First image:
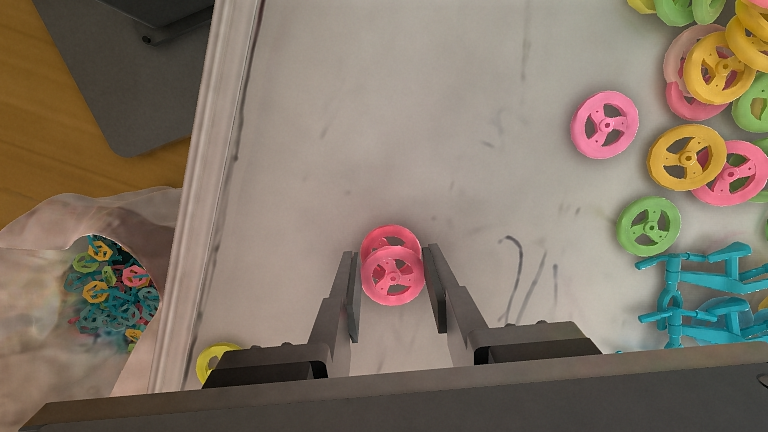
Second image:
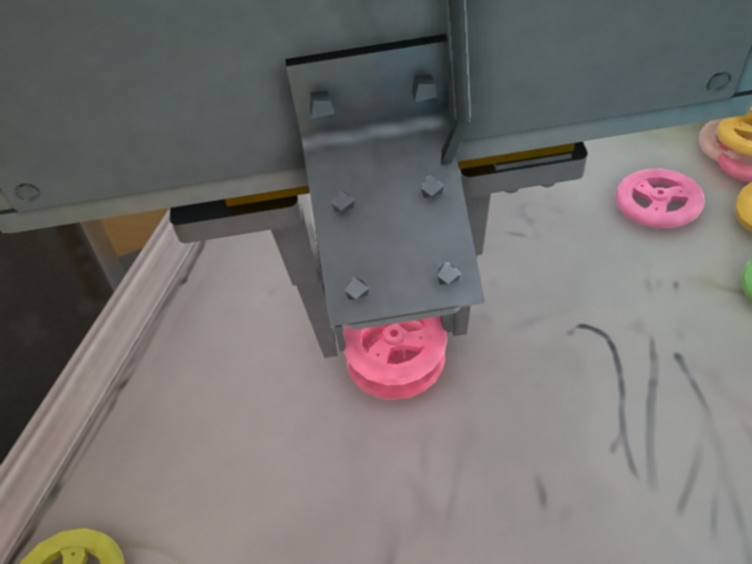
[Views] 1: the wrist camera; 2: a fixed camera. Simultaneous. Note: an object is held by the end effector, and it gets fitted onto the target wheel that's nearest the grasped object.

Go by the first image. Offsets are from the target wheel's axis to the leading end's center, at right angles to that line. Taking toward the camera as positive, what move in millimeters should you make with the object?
5.1 mm

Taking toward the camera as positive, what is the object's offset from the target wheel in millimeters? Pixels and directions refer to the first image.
-5.1 mm

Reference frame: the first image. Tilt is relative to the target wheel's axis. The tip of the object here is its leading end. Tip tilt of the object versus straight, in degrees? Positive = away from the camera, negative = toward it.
-8°

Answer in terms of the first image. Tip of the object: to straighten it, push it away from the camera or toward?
Away

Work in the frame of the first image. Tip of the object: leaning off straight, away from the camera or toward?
Toward
